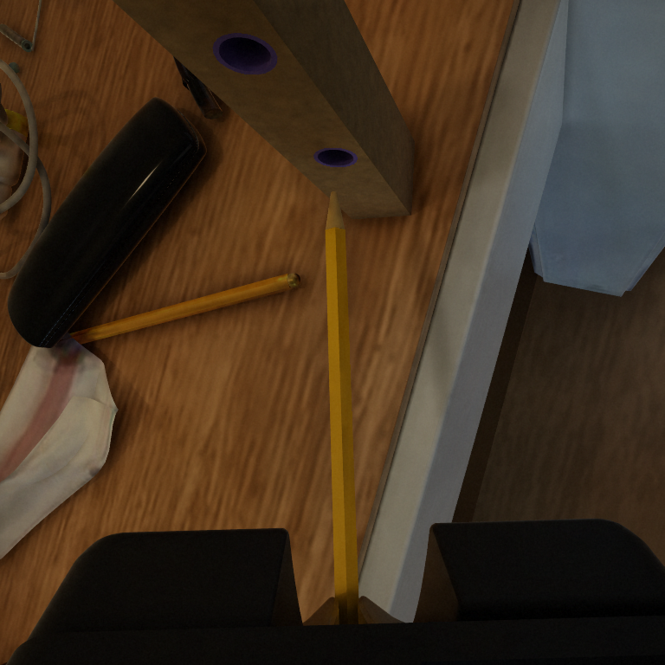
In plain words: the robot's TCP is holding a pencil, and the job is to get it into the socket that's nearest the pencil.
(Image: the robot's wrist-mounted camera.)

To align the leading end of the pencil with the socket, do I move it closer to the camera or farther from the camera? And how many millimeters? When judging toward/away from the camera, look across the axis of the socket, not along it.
1.7 mm closer

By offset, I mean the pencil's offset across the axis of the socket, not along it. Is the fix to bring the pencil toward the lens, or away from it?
Toward the lens, 1.7 mm.

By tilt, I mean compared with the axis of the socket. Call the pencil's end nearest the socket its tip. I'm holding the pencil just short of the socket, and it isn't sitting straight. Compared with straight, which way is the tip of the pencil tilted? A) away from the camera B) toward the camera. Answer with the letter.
A

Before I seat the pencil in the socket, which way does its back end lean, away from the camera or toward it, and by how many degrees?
Toward the camera, by 9 degrees.

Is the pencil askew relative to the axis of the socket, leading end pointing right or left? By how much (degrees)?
5° left

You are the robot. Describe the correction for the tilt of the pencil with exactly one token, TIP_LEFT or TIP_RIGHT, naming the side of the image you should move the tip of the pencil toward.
TIP_RIGHT
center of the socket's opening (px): [335, 157]
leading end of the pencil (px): [333, 192]
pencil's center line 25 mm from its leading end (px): [336, 261]
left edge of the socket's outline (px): [317, 156]
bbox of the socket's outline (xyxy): [317, 149, 353, 165]
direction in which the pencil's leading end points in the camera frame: [-0.03, -0.97, 0.24]
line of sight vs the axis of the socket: 65°
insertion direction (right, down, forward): [0.06, -0.99, 0.09]
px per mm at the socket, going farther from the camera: 1.3
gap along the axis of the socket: 11.5 mm
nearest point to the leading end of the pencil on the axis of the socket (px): [333, 190]
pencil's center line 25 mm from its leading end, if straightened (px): [329, 264]
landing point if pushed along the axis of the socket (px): [335, 160]
